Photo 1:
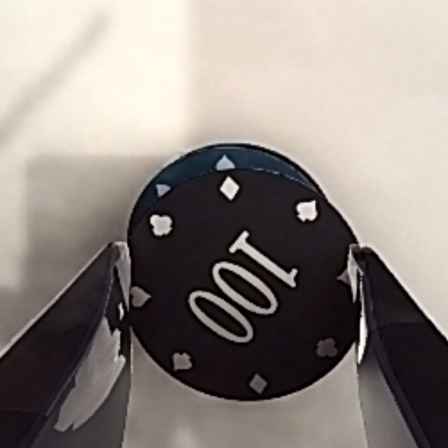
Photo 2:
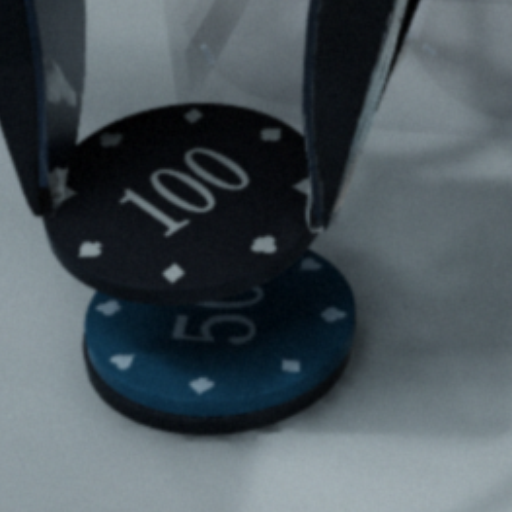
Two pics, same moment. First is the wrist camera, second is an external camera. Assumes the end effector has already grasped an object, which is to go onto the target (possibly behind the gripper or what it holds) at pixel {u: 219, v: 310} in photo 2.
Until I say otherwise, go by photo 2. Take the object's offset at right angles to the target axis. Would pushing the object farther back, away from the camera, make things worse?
Yes
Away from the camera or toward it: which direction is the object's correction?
Toward the camera.
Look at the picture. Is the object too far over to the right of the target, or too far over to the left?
left
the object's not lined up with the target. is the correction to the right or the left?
to the right
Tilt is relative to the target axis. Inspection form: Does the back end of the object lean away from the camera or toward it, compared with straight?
The back end leans 7° toward the camera.
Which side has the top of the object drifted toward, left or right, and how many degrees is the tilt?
Left, 2°
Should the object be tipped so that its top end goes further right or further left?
right
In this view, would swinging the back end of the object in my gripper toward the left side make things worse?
Yes
